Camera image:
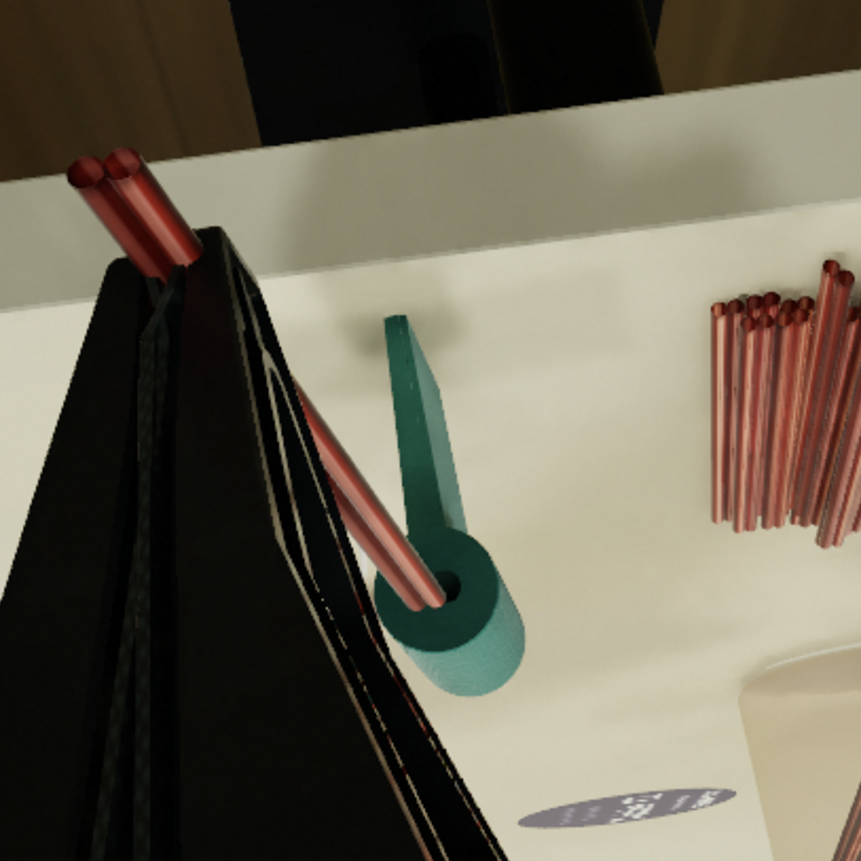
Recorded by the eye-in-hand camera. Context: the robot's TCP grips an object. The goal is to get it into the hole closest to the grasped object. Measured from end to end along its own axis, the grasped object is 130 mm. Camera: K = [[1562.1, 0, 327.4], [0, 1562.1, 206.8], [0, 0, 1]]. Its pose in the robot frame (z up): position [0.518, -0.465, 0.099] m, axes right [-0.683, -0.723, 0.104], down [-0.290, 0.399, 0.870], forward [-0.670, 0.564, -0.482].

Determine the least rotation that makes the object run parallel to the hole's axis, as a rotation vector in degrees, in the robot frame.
[0, -1, -1]
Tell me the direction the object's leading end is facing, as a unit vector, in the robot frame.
[-0.87, 0.49, 0.02]
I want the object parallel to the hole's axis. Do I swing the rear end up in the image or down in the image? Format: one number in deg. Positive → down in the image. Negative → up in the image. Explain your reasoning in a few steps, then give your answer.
Leading end at (426, 599)
50 mm back along its center line: (348, 495)
If it were straight, that would be at (355, 500)
The difference has a component of 5.6 px up in the image
At about 8.23 px/mm, that's 5.6 / 8.23 = 0.7 mm
Its rear end leans asin(0.7 / 50) = 1° that way, so its leading end points down in the image
So: 1
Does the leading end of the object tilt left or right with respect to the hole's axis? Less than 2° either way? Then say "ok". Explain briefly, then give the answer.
Leading end at (426, 599)
50 mm back along its center line: (348, 495)
If it were straight, that would be at (355, 500)
The difference has a component of 7.9 px left
At about 8.3 px/mm, that's 7.9 / 8.3 = 1.0 mm
Its rear end leans asin(1.0 / 50) = 1° that way, so its leading end points right
So: ok
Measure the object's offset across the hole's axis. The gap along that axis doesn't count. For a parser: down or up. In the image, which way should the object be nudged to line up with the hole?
up
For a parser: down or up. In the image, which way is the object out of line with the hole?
down
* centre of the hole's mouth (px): (435, 588)
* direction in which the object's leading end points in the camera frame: [0.24, 0.46, 0.85]
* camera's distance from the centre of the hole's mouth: 25.0 cm
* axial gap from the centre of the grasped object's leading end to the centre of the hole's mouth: 14.4 mm
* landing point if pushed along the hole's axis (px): (441, 621)
